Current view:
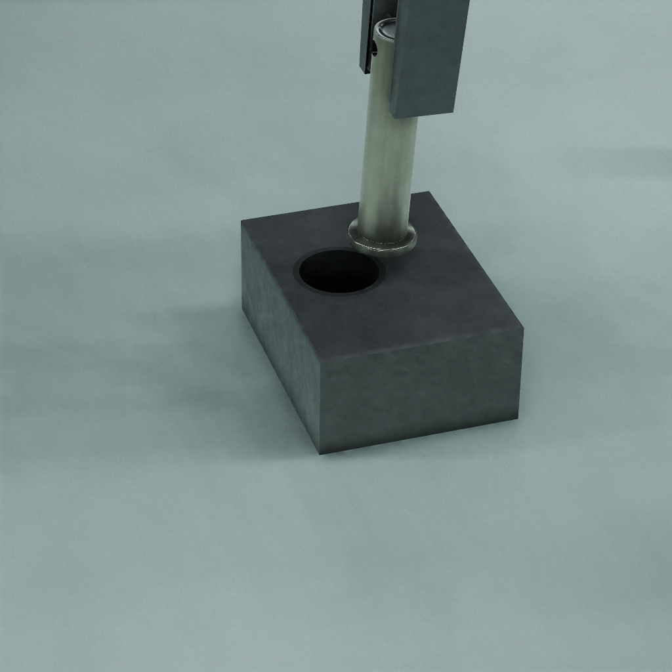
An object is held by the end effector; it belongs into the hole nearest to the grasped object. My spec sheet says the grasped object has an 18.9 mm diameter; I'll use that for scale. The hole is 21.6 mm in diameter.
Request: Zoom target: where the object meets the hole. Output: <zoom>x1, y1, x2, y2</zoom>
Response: <zoom>180, 40, 480, 340</zoom>
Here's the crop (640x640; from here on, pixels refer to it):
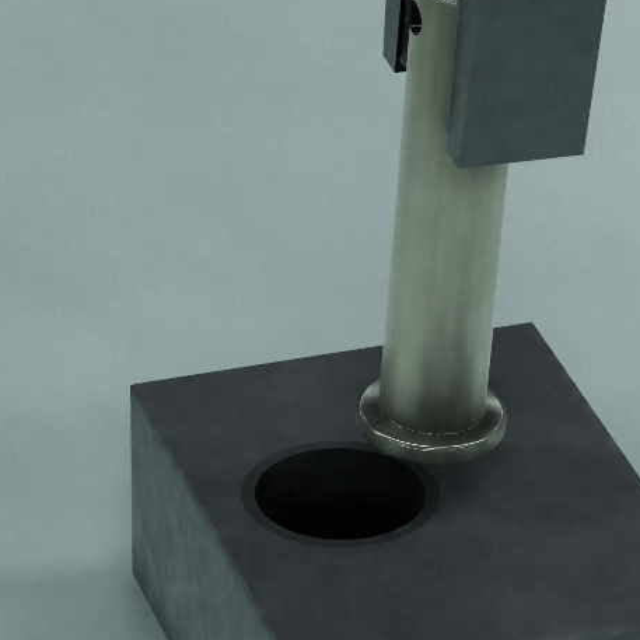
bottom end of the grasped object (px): (430, 425)
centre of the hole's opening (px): (340, 493)
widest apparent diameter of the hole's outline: 171 px
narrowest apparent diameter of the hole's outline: 91 px
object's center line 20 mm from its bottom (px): (442, 289)
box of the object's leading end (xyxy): [355, 384, 505, 466]
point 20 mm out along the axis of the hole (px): (342, 356)
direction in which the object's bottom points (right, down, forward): [-0.06, 0.82, 0.57]
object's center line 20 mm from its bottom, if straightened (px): (433, 287)
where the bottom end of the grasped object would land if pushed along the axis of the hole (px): (428, 480)
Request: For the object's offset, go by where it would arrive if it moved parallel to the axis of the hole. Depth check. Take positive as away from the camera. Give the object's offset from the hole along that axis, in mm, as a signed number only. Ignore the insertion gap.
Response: +3
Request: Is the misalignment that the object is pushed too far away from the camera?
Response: Yes
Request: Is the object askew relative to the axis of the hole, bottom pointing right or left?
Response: left
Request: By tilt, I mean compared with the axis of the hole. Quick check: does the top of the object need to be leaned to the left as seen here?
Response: Yes.
